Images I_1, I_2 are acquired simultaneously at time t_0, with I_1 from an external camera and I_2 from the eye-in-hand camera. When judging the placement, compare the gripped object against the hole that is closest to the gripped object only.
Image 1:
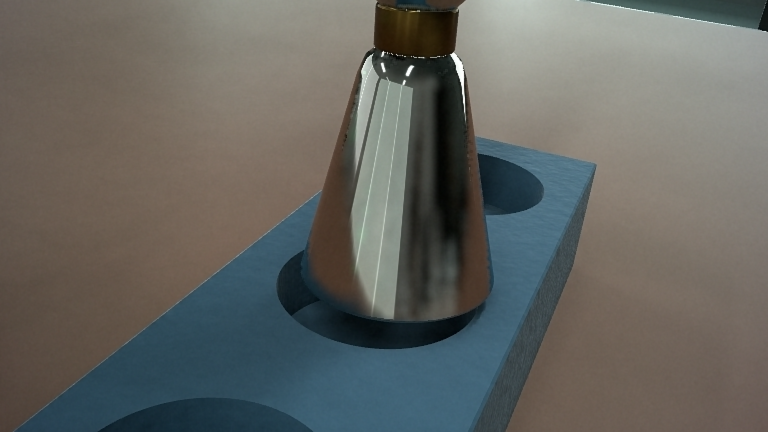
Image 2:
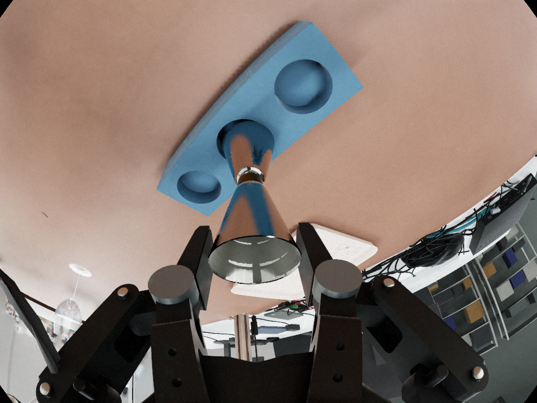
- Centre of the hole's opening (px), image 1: (378, 286)
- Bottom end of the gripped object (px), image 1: (397, 270)
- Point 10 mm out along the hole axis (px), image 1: (381, 249)
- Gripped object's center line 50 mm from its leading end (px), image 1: (413, 60)
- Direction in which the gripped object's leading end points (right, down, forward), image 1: [-0.06, 0.91, 0.41]
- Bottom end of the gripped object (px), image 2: (248, 144)
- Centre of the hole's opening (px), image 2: (243, 143)
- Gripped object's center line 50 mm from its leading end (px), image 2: (250, 179)
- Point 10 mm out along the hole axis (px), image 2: (243, 149)
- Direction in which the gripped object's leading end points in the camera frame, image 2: [-0.09, -0.69, 0.72]
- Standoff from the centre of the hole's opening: 3.6 mm
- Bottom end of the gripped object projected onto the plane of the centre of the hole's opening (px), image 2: (248, 142)
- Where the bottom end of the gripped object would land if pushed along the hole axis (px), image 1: (395, 283)

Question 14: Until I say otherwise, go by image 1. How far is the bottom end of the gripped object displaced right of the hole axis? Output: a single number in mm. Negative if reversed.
4.1

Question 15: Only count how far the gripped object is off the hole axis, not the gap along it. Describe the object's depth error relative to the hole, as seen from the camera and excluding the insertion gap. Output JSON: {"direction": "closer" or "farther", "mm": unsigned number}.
{"direction": "farther", "mm": 2.0}

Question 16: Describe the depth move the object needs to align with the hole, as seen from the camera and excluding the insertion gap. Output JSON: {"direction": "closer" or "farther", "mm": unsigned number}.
{"direction": "closer", "mm": 2.0}

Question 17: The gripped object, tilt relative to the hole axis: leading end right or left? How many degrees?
Right, 2°

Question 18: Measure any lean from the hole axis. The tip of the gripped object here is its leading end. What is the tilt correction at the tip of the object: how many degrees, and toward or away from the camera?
3° away from the camera

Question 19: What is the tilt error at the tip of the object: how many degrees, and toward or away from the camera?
3° toward the camera
